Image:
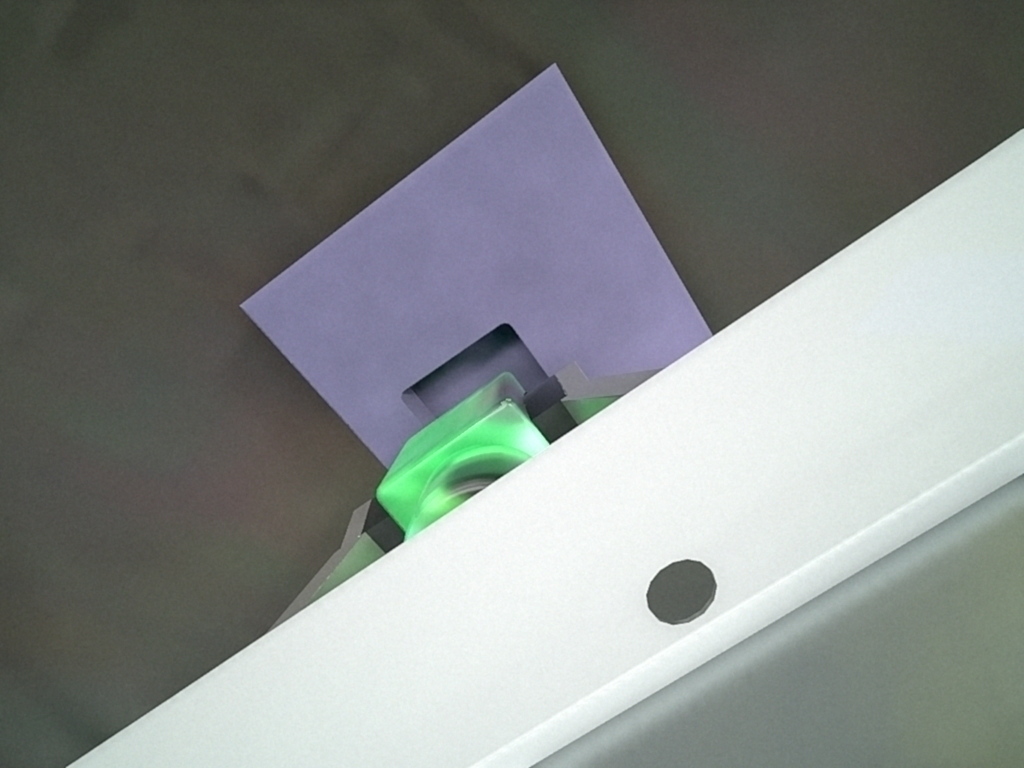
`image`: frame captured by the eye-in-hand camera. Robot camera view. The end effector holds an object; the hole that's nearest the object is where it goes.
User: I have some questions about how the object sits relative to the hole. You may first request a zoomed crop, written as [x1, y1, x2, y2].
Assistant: [350, 310, 720, 680]
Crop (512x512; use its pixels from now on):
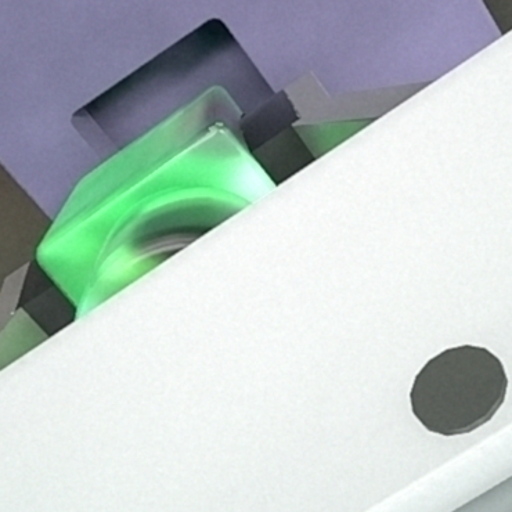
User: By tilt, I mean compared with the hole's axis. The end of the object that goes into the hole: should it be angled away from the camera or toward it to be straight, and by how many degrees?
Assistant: Toward the camera, 10°
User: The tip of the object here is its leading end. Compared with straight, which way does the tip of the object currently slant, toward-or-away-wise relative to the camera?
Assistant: Away from the camera
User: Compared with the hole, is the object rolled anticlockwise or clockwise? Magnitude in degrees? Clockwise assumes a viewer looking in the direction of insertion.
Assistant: anticlockwise, 1 degree
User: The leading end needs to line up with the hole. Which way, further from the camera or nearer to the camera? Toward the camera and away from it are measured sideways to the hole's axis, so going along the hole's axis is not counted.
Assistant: nearer
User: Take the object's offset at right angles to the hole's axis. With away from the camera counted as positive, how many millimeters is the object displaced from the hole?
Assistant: 10 mm
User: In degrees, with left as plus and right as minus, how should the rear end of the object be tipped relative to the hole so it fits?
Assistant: -3°
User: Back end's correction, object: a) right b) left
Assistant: a
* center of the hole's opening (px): (195, 136)
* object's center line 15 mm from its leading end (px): (198, 229)
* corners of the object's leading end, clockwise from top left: (74, 183), (217, 78), (323, 218), (183, 317)
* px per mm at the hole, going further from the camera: 5.0
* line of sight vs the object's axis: 18 degrees
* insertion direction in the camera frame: [-0.08, -0.34, 0.94]
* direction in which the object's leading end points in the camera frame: [-0.02, -0.18, 0.98]
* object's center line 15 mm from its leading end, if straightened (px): (203, 243)
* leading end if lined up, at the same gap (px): (196, 148)
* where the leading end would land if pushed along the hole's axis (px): (198, 187)
